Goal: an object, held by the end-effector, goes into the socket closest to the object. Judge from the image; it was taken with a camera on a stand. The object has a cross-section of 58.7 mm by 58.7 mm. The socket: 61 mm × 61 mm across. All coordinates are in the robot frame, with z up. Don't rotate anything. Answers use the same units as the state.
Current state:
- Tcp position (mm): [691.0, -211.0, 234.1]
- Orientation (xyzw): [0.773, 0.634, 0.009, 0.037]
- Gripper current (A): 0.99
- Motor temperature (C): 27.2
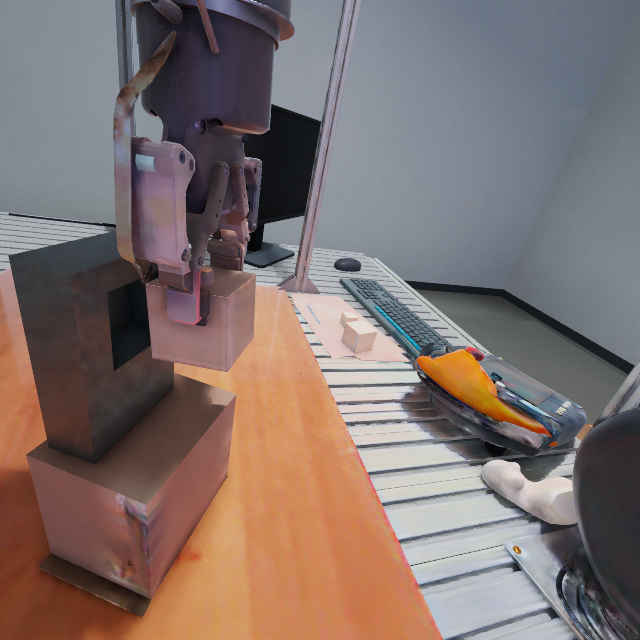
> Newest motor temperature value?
27.2 C
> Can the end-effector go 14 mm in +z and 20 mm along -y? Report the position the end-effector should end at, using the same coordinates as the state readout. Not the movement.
[691.0, -231.0, 248.1]
